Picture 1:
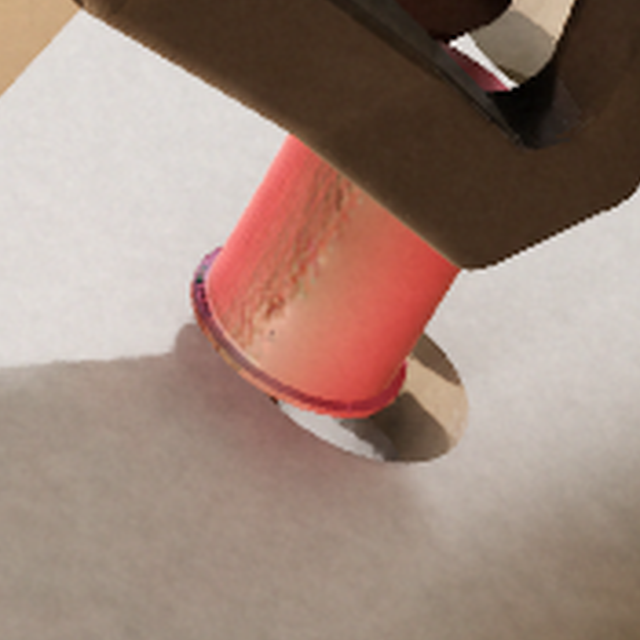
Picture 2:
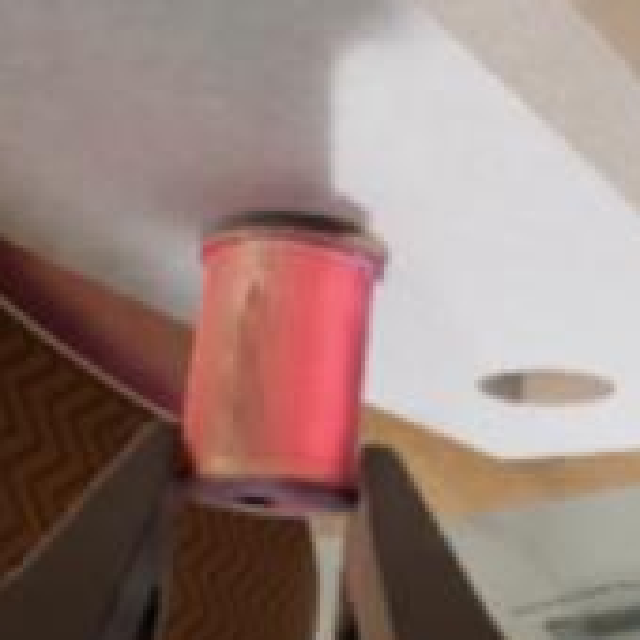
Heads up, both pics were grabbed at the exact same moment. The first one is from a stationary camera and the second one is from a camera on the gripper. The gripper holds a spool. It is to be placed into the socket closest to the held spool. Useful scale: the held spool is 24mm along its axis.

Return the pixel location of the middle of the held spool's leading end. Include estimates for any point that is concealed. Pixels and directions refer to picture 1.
[295, 336]
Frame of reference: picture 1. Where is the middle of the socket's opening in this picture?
[354, 368]
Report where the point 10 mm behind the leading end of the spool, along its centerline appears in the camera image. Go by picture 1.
[352, 240]
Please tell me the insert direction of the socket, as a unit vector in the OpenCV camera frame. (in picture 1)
[-0.39, 0.74, 0.55]
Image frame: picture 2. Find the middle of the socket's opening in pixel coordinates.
[293, 248]
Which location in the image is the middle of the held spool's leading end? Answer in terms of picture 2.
[293, 257]
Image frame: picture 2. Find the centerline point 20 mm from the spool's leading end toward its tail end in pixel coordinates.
[268, 460]
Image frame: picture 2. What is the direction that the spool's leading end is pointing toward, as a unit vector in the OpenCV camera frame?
[0.12, -0.90, 0.42]
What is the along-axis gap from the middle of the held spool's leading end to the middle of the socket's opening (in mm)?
3.9 mm
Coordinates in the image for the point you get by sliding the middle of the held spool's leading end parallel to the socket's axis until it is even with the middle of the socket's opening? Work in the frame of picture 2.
[297, 220]
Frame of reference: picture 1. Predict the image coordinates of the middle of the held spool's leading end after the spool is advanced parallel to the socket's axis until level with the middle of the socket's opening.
[275, 372]
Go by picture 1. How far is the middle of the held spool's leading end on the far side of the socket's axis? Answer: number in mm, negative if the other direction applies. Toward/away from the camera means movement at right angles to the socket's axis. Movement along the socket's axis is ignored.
-5.6
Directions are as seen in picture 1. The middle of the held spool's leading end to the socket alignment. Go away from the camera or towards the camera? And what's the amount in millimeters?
Away, 5.6 mm
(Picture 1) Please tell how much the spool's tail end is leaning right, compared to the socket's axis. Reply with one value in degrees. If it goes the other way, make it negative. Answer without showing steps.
1
